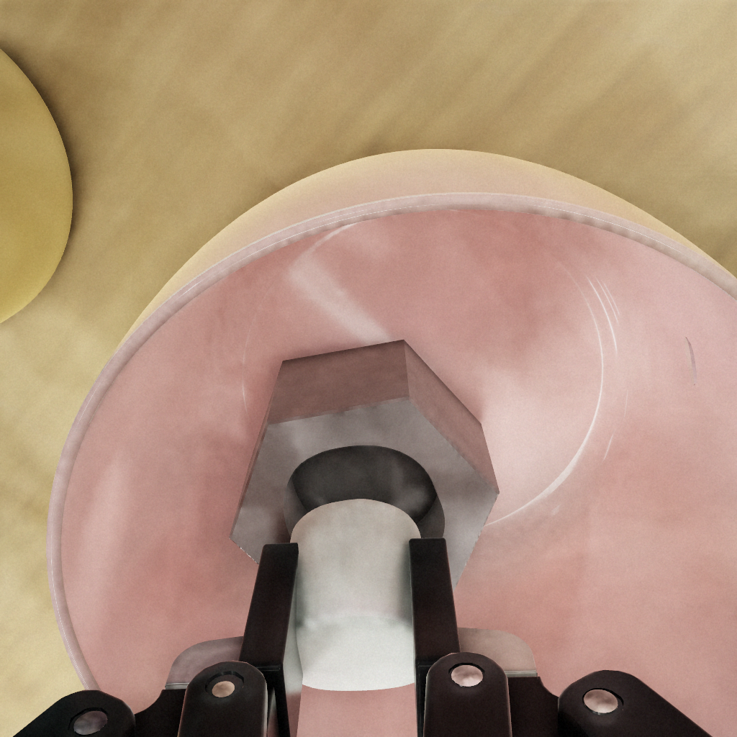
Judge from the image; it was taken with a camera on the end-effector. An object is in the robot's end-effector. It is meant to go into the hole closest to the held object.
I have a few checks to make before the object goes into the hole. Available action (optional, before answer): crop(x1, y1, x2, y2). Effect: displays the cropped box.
crop(190, 390, 530, 730)
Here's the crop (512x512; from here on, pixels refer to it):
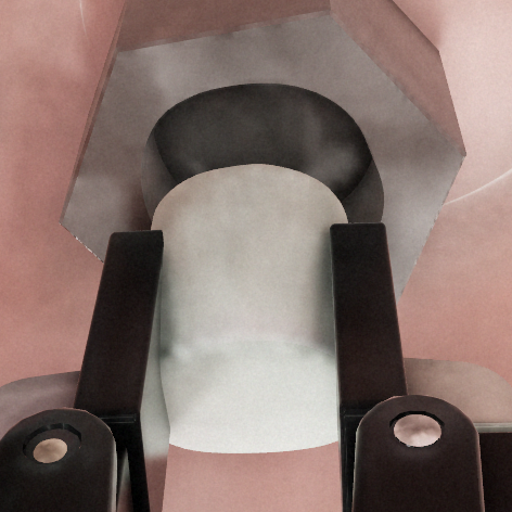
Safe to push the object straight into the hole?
Not yet. Tilt the object's tail end 19° toward the camera, pivoting on its leading end. Shift the object 2 mm toward the camera. Then guide it straight in.
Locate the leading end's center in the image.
[252, 221]
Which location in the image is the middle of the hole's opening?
[259, 191]
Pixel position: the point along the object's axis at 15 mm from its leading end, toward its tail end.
[253, 313]
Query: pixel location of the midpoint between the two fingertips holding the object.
[251, 289]
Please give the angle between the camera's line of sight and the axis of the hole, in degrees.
33°
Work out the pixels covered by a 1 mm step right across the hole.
7.0
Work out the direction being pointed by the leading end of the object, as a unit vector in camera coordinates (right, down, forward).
[-0.01, -0.66, 0.75]
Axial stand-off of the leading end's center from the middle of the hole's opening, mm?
4 mm
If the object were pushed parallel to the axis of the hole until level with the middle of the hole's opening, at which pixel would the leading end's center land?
[253, 205]
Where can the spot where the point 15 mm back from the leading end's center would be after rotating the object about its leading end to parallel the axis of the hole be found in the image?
[251, 286]
